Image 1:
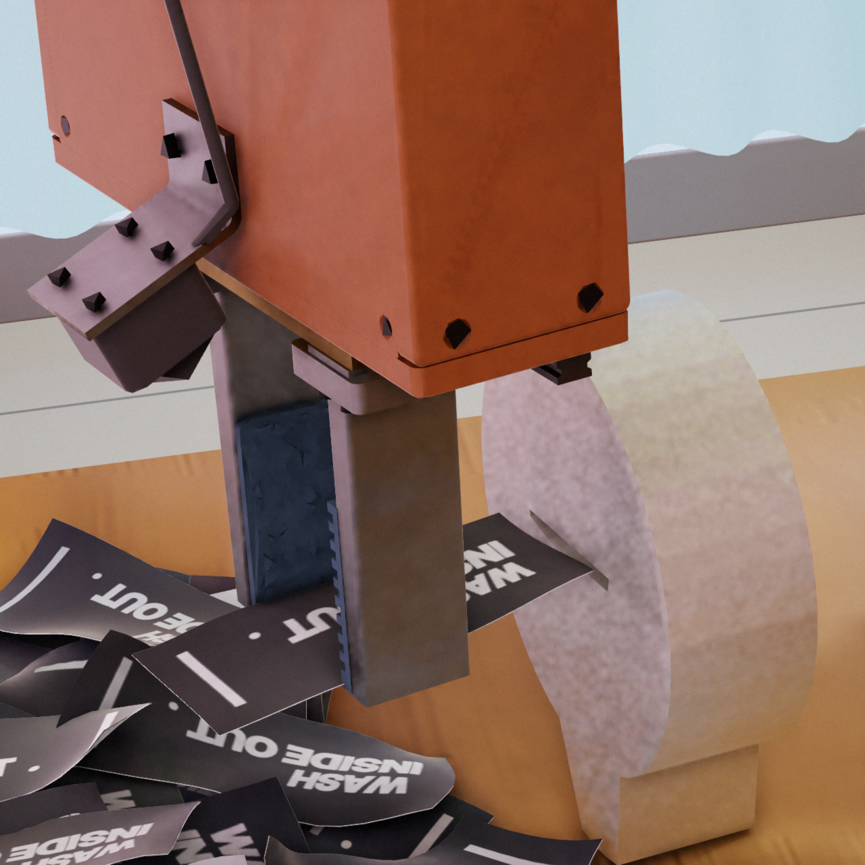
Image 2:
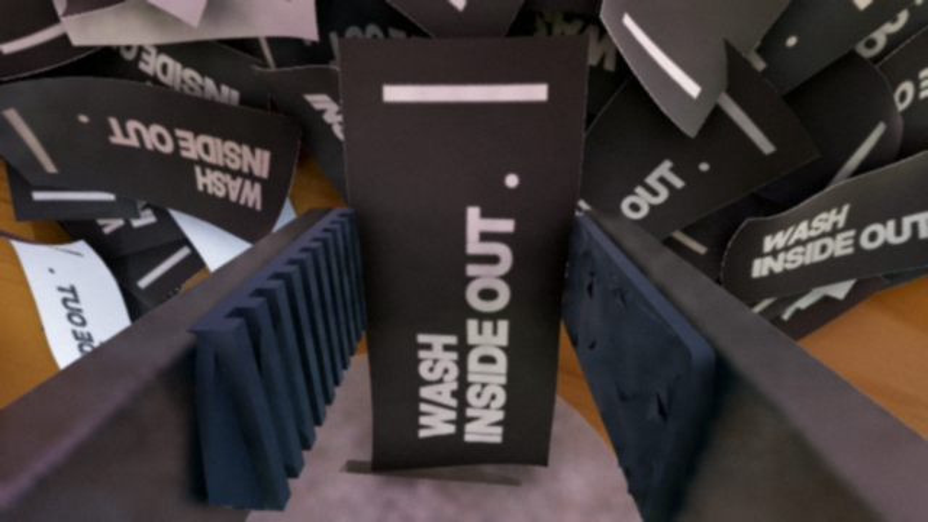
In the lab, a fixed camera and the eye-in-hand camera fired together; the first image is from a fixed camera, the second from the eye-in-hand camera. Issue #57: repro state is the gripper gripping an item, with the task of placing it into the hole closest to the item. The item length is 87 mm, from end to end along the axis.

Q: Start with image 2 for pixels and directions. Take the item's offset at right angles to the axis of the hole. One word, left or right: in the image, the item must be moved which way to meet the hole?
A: left
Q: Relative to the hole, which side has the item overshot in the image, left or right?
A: Right
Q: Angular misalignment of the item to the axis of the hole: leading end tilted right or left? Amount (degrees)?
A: 8° right
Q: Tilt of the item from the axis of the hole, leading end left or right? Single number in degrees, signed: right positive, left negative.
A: 8
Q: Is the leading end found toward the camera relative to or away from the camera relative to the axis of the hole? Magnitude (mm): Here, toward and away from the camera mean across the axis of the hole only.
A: 1 mm away
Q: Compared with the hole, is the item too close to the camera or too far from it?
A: Too far
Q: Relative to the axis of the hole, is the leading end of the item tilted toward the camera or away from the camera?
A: Toward
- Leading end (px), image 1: [549, 543]
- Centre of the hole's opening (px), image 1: [568, 551]
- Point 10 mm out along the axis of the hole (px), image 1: [524, 562]
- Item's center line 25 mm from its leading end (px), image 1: [445, 585]
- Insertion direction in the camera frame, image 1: [0.93, -0.22, 0.30]
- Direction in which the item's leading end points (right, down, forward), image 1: [0.86, -0.33, 0.38]
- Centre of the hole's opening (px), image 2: [432, 472]
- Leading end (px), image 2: [460, 468]
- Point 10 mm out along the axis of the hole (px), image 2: [437, 439]
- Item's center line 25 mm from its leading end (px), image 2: [460, 373]
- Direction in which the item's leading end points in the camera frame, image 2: [0.00, 0.95, 0.31]
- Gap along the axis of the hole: 2 mm
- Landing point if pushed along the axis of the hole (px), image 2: [459, 473]
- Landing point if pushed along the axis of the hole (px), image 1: [557, 541]
